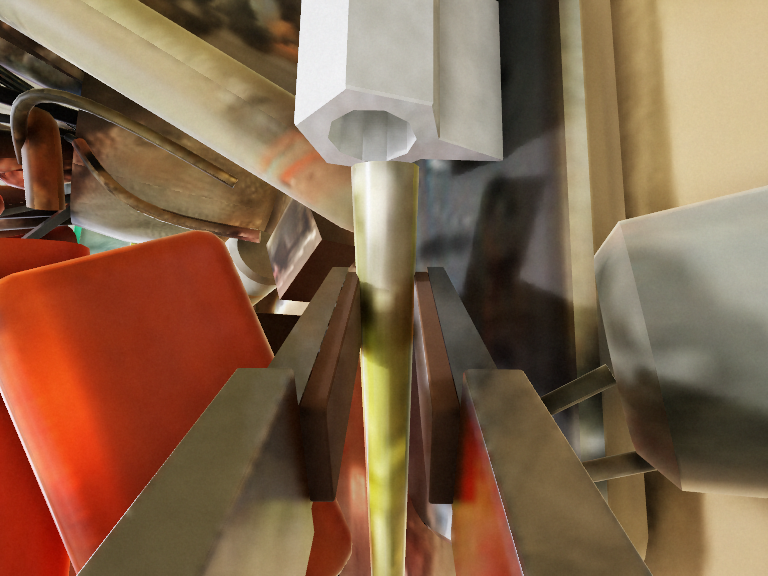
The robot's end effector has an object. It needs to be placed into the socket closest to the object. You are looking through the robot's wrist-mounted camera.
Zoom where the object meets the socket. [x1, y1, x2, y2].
[250, 10, 710, 470]
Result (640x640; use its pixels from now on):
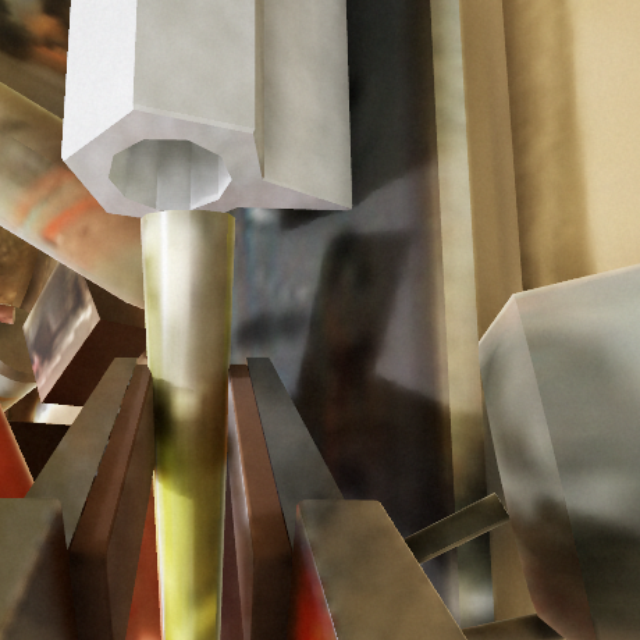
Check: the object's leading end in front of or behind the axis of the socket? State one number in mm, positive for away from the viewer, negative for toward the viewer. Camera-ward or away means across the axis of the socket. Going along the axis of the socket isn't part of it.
-2.4
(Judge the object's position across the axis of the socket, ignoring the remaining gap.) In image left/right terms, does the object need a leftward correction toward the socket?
Yes
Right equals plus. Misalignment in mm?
2.9 mm
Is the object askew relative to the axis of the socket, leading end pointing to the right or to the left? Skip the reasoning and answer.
Left
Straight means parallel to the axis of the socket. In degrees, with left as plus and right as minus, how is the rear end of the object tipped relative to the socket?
-2°
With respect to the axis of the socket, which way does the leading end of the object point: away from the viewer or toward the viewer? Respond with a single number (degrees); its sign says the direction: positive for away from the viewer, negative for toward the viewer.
-18
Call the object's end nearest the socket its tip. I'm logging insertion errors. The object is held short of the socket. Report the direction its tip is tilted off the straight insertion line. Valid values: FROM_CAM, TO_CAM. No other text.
TO_CAM
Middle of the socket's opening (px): x=169, y=178
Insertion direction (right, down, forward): [0.02, -0.99, 0.15]
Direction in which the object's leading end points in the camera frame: [-0.01, -0.99, -0.17]
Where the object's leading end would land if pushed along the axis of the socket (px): x=188, y=170
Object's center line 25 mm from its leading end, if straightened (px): x=184, y=380
